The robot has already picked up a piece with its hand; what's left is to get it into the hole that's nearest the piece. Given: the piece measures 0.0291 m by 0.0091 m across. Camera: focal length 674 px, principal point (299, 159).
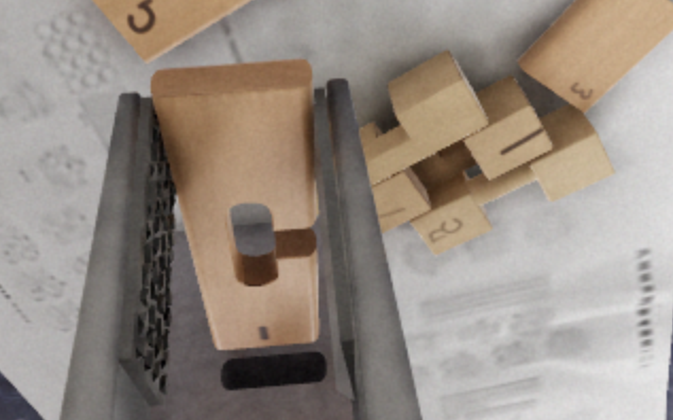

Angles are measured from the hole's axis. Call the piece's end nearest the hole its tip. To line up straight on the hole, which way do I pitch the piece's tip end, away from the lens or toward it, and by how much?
Toward the lens, 10°

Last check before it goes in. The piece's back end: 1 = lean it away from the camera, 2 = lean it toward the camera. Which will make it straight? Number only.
1

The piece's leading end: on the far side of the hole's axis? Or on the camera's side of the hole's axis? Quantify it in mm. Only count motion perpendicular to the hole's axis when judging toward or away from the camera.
Camera's side, 0.2 mm

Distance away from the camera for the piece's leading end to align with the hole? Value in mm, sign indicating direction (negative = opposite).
0.2

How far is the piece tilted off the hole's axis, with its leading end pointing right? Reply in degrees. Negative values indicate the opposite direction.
-1

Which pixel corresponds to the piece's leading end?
(266, 332)

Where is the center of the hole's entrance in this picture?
(273, 370)

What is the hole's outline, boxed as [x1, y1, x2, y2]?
[220, 351, 326, 389]

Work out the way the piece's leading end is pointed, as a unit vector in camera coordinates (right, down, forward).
[0.03, 0.70, 0.72]

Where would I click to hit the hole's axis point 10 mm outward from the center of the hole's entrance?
(269, 348)

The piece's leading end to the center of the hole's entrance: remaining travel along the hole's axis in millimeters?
17.2 mm

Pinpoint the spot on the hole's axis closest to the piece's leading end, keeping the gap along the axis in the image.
(266, 331)

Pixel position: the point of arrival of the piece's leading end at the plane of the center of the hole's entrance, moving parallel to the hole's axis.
(273, 370)

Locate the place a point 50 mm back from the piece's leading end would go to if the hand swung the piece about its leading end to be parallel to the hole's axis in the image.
(240, 192)
